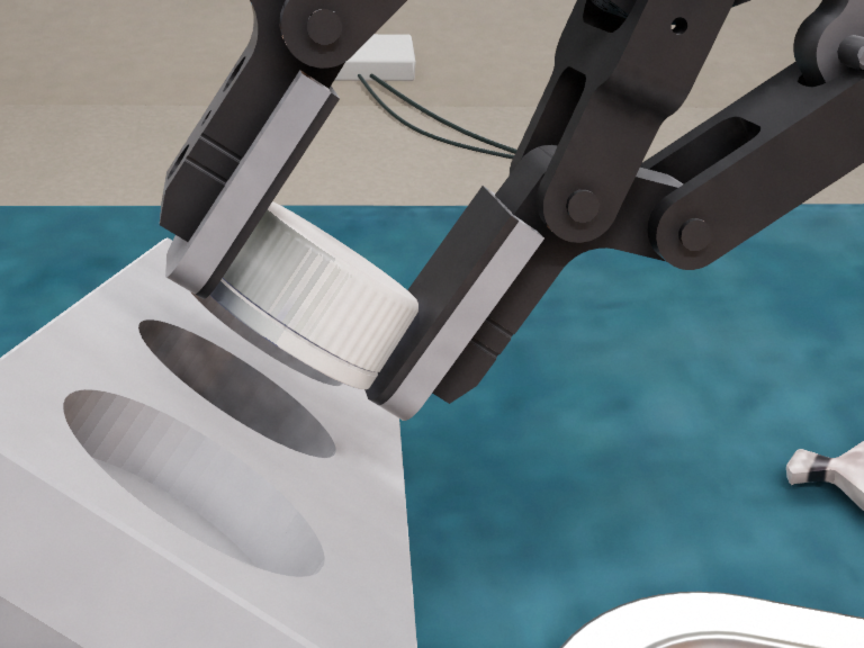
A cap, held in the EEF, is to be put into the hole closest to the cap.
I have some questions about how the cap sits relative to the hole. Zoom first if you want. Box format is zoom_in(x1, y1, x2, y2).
zoom_in(40, 190, 470, 620)
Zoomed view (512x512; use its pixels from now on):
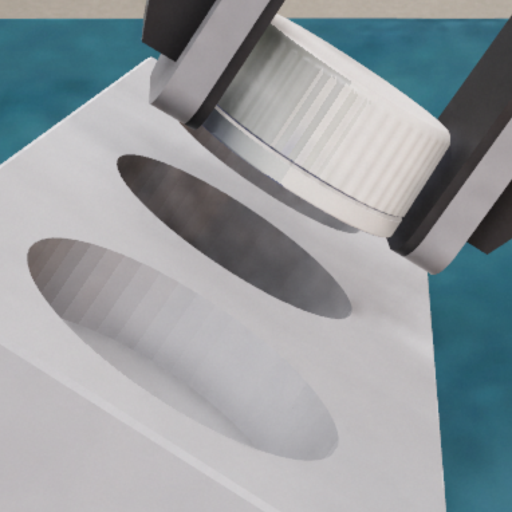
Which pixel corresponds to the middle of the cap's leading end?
[290, 170]
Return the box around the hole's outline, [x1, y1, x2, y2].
[117, 154, 352, 319]
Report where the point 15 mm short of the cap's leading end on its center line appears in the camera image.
[351, 78]
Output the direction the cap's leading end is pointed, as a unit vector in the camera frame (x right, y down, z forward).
[-0.56, 0.83, 0.08]
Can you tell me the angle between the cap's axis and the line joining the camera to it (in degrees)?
81.8 degrees
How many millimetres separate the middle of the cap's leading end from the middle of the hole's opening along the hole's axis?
12.3 mm
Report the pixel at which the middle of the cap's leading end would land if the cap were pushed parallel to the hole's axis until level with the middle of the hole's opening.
[240, 243]
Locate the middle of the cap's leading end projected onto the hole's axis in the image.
[286, 162]
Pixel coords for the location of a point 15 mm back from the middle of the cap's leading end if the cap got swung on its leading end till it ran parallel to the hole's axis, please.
[352, 80]
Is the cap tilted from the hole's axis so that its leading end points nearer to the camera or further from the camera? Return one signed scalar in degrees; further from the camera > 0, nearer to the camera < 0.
-2.0
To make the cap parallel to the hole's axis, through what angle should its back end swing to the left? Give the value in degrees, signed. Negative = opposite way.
-1.0
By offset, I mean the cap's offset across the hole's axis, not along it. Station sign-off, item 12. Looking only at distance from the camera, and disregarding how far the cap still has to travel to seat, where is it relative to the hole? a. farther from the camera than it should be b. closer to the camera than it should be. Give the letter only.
b
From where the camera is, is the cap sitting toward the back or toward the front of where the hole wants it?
front
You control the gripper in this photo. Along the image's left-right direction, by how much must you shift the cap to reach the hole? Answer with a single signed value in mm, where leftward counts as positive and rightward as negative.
+1.1 mm
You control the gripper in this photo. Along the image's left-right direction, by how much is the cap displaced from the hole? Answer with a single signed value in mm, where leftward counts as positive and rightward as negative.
-1.1 mm
